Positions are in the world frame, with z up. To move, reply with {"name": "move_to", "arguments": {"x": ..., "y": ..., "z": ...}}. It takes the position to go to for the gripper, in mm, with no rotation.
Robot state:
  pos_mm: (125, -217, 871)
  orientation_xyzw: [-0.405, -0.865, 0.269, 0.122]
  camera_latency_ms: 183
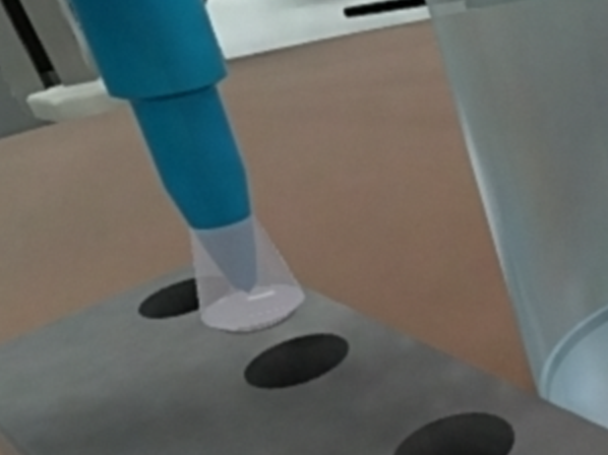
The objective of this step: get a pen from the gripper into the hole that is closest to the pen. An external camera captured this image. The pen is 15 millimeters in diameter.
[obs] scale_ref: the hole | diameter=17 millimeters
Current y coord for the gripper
-217
